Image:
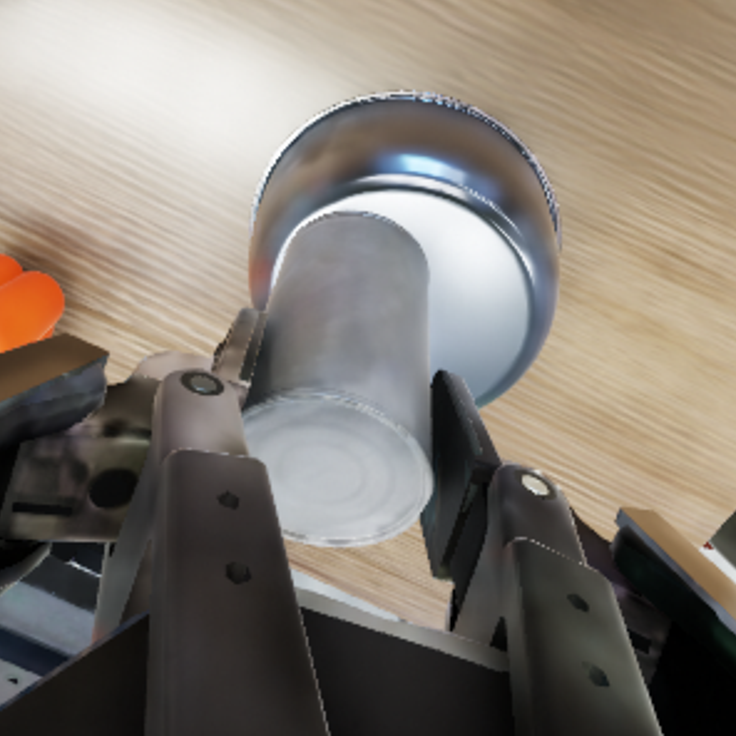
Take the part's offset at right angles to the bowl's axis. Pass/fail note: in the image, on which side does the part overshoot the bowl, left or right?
Left
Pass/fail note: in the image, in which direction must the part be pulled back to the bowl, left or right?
Right
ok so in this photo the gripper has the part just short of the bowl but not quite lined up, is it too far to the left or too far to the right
too far to the left
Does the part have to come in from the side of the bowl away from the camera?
No
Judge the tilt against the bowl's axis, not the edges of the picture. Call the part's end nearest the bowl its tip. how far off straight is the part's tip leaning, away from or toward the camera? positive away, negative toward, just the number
-8°
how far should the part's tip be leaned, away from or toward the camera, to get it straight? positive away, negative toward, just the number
+8°
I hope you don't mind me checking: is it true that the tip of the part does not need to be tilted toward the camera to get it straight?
Yes
